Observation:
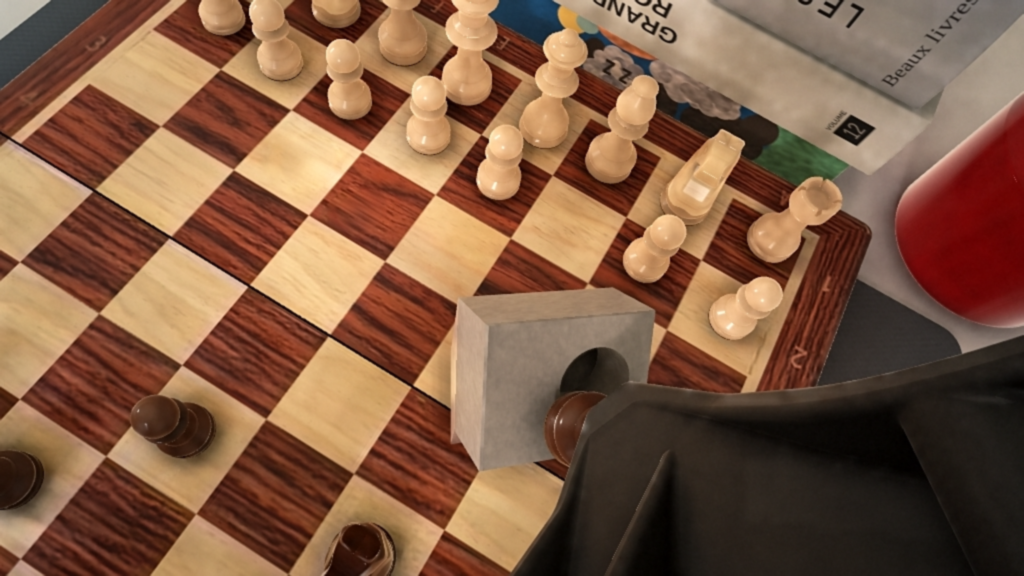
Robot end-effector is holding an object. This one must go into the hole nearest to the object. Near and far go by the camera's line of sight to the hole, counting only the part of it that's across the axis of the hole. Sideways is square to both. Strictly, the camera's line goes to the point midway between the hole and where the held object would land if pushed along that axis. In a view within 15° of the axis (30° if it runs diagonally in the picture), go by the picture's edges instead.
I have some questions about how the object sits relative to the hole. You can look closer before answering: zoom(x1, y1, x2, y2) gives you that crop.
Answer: zoom(460, 340, 680, 560)
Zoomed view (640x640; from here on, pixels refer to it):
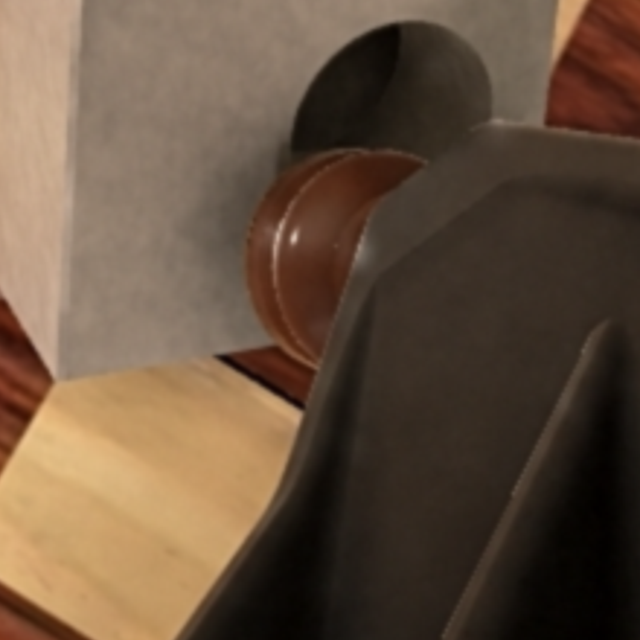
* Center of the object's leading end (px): [344, 259]
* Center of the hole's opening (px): [393, 128]
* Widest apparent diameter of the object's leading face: 223 px
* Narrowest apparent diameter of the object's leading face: 197 px
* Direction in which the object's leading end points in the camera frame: [-0.33, 0.12, 0.93]
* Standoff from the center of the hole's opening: 6.3 mm
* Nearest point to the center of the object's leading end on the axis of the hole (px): [432, 160]
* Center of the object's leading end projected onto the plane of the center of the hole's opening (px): [309, 223]
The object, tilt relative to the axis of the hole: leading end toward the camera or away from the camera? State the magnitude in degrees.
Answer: Away, 17.5°
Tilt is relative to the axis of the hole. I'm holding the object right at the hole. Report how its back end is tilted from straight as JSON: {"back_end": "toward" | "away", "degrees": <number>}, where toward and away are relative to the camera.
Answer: {"back_end": "toward", "degrees": 17.5}
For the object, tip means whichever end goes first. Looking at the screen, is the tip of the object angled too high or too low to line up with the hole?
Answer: Too low
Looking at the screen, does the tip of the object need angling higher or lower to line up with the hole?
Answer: Higher
